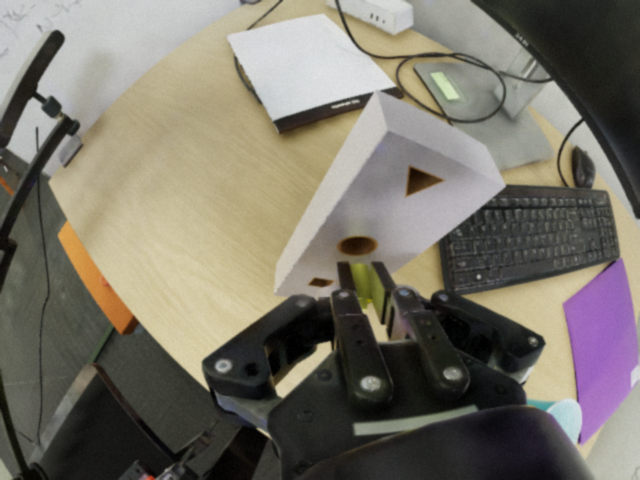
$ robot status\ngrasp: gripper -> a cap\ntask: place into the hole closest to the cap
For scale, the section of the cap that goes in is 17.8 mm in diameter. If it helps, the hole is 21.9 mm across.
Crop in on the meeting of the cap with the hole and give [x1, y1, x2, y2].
[290, 220, 390, 320]
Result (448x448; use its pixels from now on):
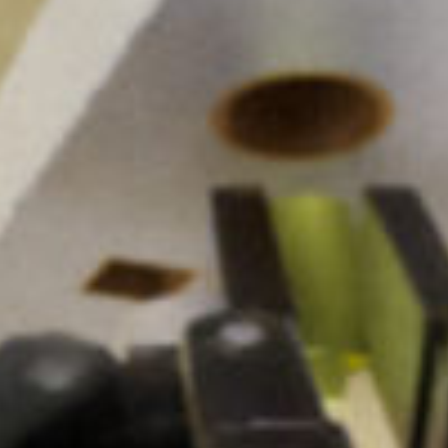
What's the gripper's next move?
Swing the cap's rear end 5° towards the camera, pivoting on its leading end. Shift the cap 15.1 mm towards the camera. Then guide it straight in.
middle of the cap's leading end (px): (302, 213)
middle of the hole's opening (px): (302, 118)
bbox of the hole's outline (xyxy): [221, 75, 383, 156]
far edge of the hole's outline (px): (304, 156)
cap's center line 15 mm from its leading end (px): (309, 315)
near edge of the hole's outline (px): (300, 76)
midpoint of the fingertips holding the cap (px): (307, 250)
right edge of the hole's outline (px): (383, 113)
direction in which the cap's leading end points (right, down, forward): [-0.01, -0.89, 0.45]
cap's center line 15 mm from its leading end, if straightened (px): (307, 312)
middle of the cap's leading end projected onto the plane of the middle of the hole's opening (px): (300, 170)
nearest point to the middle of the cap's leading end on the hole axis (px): (305, 164)
